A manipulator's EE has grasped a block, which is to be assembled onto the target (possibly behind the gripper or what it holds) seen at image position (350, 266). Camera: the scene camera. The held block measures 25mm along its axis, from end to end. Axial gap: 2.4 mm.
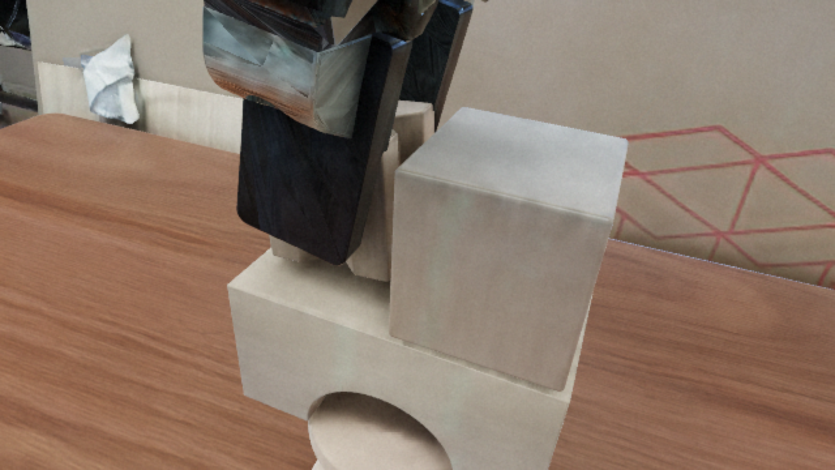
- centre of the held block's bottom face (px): (358, 237)
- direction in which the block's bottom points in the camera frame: [0.01, 0.86, 0.51]
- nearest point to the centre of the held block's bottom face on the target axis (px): (350, 256)
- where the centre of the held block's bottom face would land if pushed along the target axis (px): (358, 247)

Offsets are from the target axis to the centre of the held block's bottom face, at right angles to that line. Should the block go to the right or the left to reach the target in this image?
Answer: The left

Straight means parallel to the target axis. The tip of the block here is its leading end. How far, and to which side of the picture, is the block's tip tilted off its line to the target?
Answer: 4° to the right

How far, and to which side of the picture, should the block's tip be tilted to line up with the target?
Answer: 4° to the left

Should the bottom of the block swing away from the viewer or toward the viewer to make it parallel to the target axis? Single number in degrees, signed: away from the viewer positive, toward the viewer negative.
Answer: 3

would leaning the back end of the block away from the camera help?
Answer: no

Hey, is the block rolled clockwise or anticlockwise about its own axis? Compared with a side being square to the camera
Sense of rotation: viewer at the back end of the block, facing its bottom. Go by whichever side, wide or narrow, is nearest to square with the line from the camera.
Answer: clockwise

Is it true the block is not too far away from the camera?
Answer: No

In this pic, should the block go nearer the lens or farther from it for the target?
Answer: Nearer
